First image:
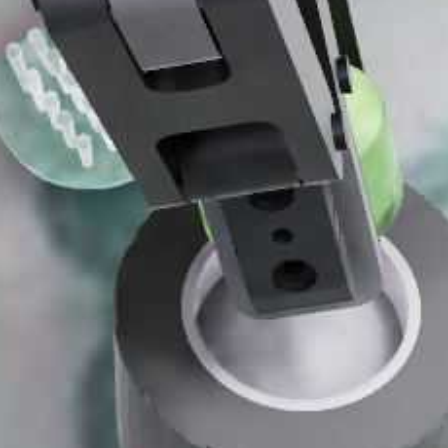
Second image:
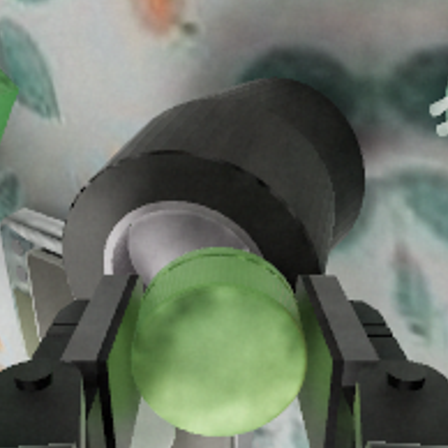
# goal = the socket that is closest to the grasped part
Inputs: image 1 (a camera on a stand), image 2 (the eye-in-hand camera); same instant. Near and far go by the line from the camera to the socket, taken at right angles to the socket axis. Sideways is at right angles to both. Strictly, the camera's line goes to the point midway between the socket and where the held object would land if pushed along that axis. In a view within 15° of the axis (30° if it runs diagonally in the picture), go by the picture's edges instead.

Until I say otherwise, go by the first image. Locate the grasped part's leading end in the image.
(302, 201)

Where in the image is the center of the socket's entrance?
(301, 305)

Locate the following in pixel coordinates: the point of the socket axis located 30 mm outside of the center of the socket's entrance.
(310, 196)

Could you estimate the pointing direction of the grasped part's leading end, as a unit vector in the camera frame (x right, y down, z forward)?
[0.19, 0.73, 0.66]

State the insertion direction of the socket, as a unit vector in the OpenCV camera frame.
[-0.01, 0.56, 0.83]

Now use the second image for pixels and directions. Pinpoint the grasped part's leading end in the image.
(218, 322)

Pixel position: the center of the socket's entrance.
(184, 279)

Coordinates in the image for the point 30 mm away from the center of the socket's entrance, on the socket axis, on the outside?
(136, 374)

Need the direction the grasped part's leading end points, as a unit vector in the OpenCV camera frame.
[-0.11, -0.48, 0.87]

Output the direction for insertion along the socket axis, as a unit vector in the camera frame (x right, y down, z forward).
[0.15, -0.63, 0.76]

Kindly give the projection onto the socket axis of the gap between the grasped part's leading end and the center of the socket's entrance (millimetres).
12.8 mm

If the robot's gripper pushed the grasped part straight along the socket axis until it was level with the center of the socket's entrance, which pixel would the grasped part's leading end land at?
(233, 285)

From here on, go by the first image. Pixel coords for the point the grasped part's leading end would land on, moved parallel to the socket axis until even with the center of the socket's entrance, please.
(298, 247)

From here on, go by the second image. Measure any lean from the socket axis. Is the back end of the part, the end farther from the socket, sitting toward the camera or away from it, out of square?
Toward the camera

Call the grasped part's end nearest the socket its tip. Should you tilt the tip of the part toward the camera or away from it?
toward

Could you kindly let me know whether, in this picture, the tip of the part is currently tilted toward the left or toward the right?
The tip is tilted toward the left.

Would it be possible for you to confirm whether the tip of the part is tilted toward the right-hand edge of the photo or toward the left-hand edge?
It is tilted toward the left-hand edge.

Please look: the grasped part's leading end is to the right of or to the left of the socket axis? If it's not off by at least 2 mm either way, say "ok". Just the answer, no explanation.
Right

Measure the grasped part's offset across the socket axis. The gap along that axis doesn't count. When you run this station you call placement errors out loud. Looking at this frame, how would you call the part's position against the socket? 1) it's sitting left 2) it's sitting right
2
